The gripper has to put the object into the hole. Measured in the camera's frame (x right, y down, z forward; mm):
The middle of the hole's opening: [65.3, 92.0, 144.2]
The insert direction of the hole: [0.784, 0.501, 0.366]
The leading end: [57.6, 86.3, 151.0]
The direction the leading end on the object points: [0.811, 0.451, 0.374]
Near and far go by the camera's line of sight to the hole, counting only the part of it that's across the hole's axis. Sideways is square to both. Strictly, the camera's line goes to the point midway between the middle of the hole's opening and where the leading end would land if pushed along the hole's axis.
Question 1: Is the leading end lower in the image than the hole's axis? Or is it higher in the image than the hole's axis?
higher
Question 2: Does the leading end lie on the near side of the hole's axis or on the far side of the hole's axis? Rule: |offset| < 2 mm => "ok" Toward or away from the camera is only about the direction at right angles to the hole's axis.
far side
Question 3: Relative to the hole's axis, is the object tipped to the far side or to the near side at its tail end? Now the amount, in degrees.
far side, 1°
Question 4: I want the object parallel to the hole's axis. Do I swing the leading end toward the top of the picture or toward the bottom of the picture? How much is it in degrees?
down, 3°
